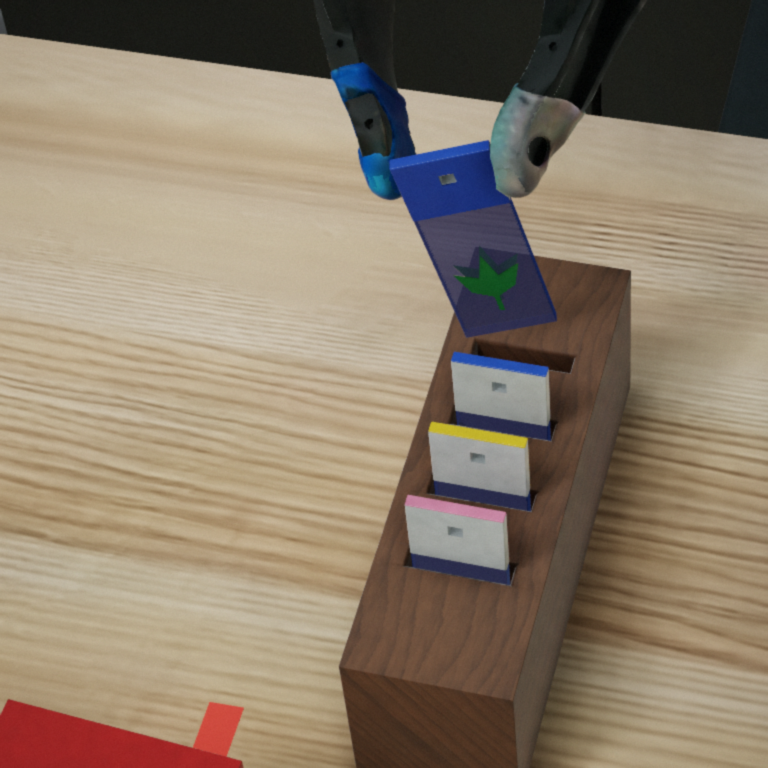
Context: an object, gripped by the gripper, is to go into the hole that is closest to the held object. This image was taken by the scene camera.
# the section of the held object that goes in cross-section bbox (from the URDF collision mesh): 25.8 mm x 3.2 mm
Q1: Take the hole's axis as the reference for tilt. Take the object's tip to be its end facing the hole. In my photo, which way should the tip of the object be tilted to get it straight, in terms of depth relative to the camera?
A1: Toward the camera
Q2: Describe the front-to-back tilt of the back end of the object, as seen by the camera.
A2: Leaning toward the camera
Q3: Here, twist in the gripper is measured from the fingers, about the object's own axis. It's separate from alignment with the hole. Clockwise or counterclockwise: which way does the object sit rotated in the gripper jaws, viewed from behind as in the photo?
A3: Counterclockwise
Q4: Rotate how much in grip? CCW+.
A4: -14.9°
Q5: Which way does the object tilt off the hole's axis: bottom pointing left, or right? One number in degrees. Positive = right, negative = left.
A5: 11.9
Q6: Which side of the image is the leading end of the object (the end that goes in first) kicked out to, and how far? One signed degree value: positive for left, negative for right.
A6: -11.9°
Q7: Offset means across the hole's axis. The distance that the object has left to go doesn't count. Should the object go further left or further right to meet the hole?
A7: right
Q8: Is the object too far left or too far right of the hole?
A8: left
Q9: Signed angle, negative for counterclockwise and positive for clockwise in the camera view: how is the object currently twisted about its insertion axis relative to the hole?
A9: -15.5°
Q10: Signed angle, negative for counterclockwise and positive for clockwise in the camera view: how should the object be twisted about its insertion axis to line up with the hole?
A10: 15.5°
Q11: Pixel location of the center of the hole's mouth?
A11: (523, 355)
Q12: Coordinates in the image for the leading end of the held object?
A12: (511, 325)
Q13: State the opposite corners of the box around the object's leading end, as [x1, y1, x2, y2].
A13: [465, 312, 557, 338]
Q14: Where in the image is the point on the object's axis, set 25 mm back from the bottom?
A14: (488, 272)
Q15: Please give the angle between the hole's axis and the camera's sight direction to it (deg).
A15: 38.8
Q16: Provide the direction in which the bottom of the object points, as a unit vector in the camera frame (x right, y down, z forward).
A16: [0.28, 0.55, 0.79]
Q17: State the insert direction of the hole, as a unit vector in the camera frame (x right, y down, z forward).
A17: [0.08, 0.62, 0.78]
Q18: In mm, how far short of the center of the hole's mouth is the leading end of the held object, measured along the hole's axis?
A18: 13 mm
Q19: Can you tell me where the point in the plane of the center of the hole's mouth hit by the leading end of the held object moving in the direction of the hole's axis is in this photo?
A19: (512, 355)
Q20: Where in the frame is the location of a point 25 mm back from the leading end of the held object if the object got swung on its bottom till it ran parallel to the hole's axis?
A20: (507, 266)
